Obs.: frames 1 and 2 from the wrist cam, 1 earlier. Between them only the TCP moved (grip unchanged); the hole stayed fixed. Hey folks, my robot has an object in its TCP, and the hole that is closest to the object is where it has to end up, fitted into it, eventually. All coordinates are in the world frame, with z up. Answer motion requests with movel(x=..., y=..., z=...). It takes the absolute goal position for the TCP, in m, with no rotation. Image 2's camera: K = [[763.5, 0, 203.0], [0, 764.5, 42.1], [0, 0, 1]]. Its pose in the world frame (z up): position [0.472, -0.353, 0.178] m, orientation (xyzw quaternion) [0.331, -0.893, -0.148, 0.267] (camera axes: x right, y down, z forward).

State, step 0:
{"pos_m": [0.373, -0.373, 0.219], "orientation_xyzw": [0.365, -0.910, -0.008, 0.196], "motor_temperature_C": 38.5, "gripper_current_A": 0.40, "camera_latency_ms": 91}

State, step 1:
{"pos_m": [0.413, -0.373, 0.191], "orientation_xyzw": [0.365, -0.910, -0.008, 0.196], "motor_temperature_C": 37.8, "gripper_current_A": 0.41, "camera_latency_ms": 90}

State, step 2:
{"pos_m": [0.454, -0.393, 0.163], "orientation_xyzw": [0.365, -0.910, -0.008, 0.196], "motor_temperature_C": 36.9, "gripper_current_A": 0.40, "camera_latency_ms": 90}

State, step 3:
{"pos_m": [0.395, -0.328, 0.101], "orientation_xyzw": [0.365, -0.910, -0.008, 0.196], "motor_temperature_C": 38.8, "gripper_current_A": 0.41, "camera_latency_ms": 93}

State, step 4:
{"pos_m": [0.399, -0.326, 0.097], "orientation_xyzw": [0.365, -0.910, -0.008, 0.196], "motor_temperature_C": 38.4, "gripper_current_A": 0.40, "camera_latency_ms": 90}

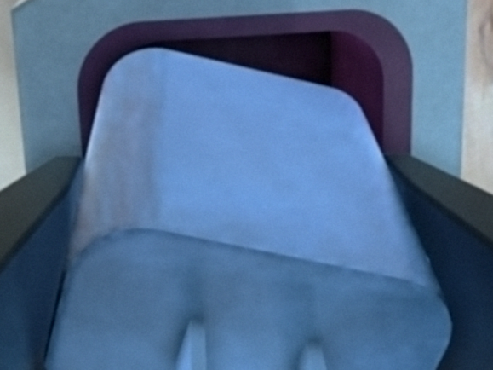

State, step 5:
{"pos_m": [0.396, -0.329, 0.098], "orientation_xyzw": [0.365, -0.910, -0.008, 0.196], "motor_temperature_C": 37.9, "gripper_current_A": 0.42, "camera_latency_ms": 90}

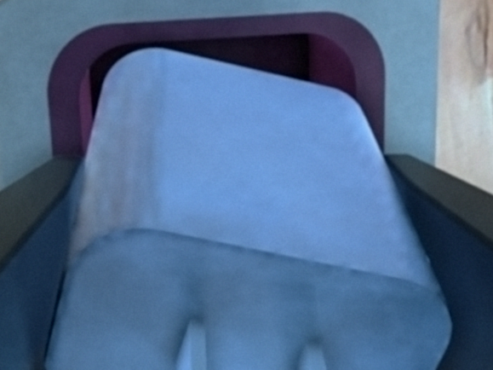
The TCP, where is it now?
[0.396, -0.329, 0.098]
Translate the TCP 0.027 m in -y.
movel(x=0.396, y=-0.356, z=0.098)
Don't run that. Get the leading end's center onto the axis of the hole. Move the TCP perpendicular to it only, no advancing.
movel(x=0.396, y=-0.329, z=0.098)
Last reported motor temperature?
37.9 C
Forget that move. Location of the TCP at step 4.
[0.399, -0.326, 0.097]
